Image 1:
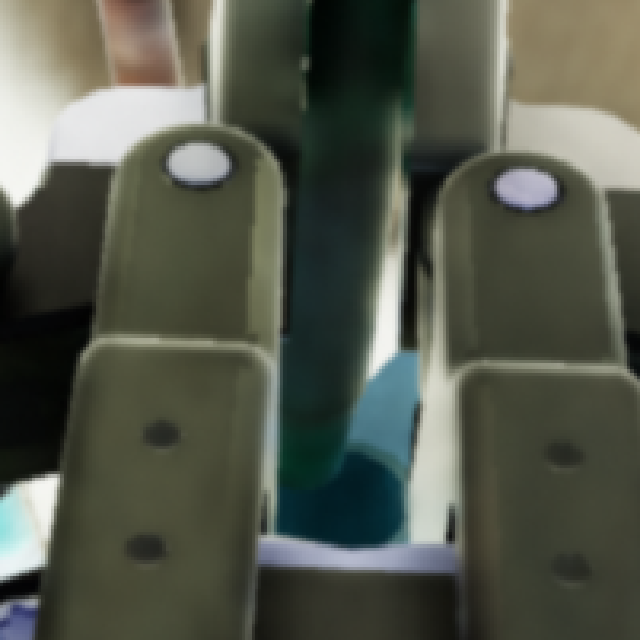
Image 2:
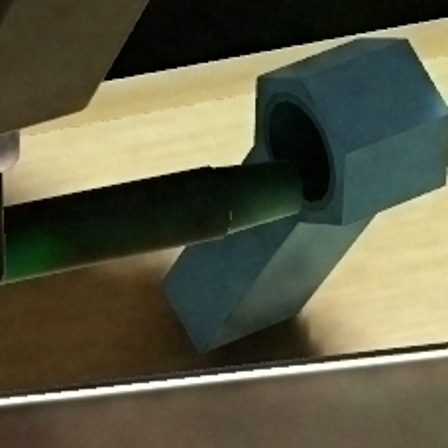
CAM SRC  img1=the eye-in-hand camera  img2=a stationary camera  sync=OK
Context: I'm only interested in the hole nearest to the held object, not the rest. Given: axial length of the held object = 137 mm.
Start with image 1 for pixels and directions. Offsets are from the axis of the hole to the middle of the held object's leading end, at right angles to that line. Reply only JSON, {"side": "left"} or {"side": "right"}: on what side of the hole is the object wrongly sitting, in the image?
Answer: {"side": "left"}
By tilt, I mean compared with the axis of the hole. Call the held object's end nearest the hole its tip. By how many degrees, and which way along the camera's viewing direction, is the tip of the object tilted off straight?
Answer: 6° away from the camera
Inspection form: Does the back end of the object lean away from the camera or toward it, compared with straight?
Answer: The back end leans 6° toward the camera.
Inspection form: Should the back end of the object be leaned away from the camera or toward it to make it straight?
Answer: The back end should be leaned 6° away from the camera.
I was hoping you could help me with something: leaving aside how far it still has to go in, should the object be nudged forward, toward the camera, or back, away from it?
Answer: forward
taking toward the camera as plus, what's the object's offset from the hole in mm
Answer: -4 mm
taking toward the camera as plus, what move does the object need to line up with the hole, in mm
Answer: +4 mm
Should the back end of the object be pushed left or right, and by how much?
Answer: Left, 8°
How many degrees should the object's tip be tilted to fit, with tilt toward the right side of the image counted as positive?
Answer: 8°
